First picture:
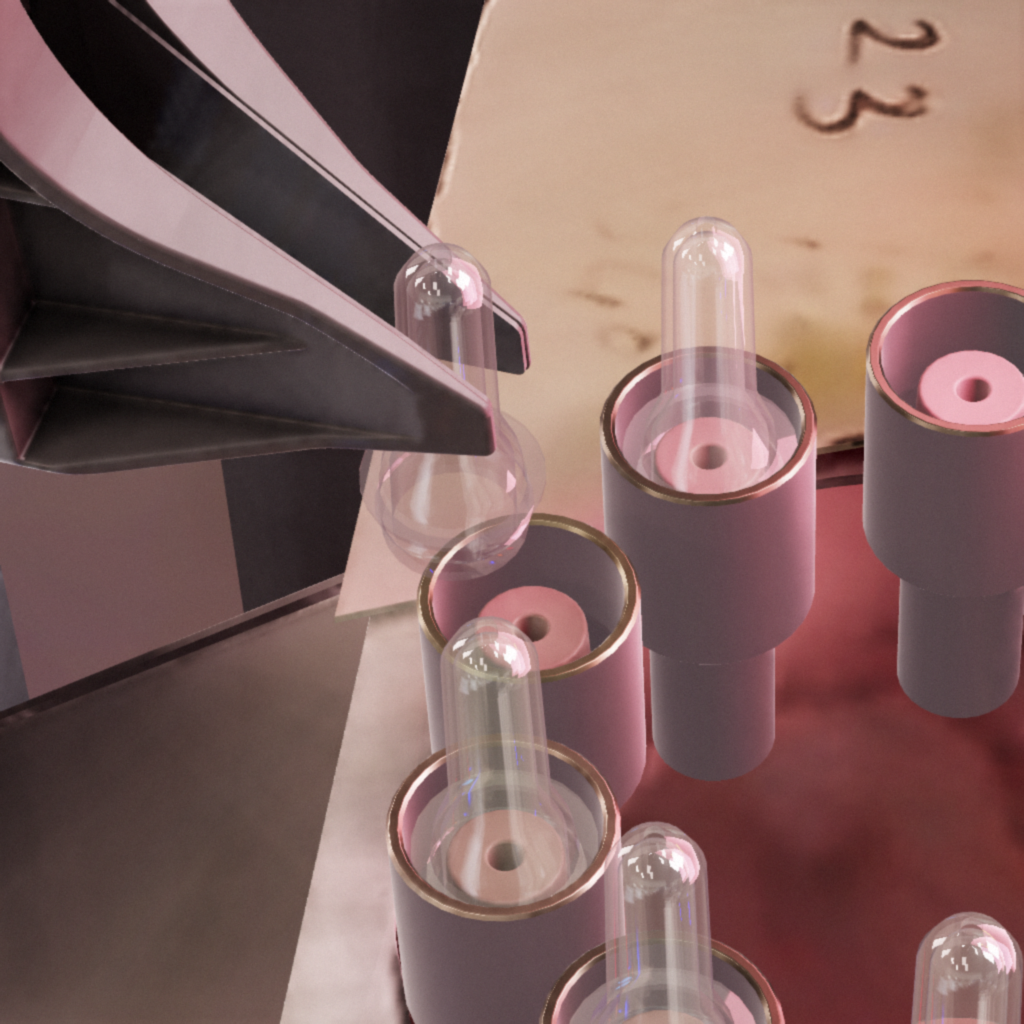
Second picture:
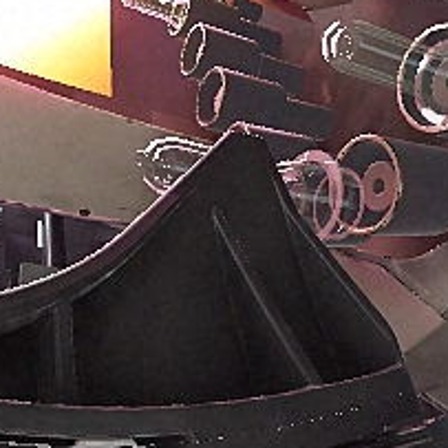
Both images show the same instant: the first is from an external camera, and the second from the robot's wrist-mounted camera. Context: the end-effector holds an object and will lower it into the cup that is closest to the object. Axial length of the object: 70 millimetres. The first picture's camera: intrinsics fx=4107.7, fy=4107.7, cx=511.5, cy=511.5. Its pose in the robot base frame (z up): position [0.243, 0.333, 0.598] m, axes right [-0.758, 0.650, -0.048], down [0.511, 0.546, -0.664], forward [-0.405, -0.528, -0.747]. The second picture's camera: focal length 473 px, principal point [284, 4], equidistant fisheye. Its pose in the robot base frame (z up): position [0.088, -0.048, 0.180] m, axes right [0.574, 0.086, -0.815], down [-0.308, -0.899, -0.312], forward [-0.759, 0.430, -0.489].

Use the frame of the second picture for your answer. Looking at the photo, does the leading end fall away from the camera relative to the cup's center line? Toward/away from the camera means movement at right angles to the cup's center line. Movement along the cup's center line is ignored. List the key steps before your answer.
The second picture: leading end at [337, 203], cup at [361, 184]
The first picture: leading end at [455, 522], cup at [528, 594]
Let g be the gap along the axis, d the offset away from the second picture's camera, and s the offset downward in the second picture
s ≈ 7.5 mm
In the second picture it looks 7.2 mm out along the axis: 0.72 g + 0.69 d - 0.02 s = 7.2
In the first picture it looks -11.5 mm across the axis (right is positive): 0.83 d - 0.55 s = -11.5
Solving: g = 18.7 mm, d = -8.9 mm
Final answer: No
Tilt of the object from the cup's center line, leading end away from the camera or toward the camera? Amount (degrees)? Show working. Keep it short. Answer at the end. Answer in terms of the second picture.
If it were straight, the object would be seen about 49° from end-on
It's seen about 48° from end-on
Its rear end leans 49 - 48 = 1° toward the camera, so its leading end points away from the camera
Final answer: Away, 1°
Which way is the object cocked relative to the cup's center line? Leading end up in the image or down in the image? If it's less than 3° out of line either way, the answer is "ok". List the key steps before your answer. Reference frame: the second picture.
Leading end at [337, 203]
50 mm back along its center line: [203, 175]
If it were straight, that would be at [199, 187]
The difference has a component of 12.6 px up in the image
At about 3.55 px/mm, that's 12.6 / 3.55 = 3.5 mm
Its rear end leans asin(3.5 / 50) = 4° that way, so its leading end points down in the image
Final answer: Down
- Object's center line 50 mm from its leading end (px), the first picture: [444, 333]
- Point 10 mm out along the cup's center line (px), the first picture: [525, 556]
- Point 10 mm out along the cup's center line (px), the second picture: [341, 182]
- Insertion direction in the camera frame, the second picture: [0.81, 0.31, 0.49]
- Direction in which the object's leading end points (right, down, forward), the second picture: [0.79, 0.38, 0.48]
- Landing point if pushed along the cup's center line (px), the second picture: [376, 206]
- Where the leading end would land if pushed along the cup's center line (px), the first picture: [461, 593]
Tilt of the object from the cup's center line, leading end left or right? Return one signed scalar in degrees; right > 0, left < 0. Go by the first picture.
-1
